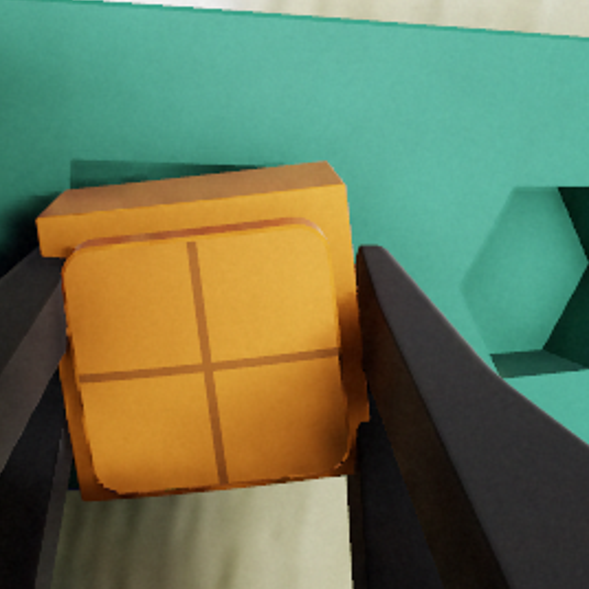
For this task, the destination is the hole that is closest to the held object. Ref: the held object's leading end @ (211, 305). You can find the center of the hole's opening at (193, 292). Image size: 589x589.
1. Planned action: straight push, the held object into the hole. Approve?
No. Tilt the held object's rear end 15.6° to the right and 2.8° toward the top of the picture, pivoting on its leading end. Twist it 9.9° clockwise, as seen from its rear end. Then slide it straight in.
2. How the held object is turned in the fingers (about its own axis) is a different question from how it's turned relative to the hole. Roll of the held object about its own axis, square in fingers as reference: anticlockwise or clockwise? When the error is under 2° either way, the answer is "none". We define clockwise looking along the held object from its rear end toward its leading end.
Anticlockwise
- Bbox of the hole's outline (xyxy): [63, 159, 320, 416]
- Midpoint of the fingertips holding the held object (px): (219, 278)
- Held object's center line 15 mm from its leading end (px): (209, 340)
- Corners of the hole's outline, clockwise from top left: (70, 159), (320, 167), (307, 409), (63, 416)
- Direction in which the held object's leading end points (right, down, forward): [-0.03, 0.00, 1.00]
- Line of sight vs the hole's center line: 17.7°
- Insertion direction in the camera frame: [-0.30, 0.05, 0.95]
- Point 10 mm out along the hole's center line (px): (214, 307)
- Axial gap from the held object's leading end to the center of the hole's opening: 7.5 mm
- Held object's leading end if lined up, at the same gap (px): (208, 303)
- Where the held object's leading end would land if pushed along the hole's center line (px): (196, 293)
